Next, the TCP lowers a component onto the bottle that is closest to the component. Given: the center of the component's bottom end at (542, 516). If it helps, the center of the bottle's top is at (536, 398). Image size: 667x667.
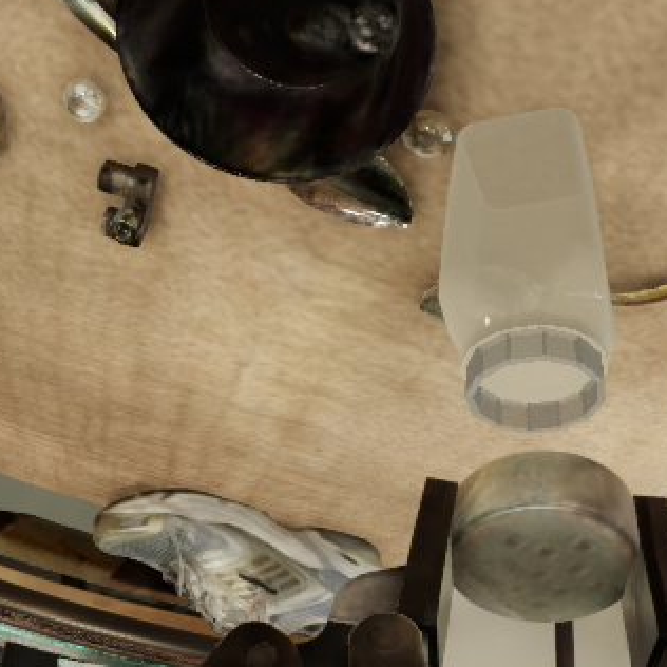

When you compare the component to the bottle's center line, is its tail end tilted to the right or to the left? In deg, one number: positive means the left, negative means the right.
+3
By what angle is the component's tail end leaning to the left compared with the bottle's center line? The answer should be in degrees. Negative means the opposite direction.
+3
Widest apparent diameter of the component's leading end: 184 px
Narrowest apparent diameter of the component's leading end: 125 px
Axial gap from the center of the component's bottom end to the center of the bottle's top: 32.2 mm
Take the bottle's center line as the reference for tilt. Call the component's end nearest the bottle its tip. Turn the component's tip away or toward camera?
toward
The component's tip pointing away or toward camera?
away
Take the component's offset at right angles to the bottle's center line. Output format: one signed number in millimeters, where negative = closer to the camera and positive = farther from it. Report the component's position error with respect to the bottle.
-1.6
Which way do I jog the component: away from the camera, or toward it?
away
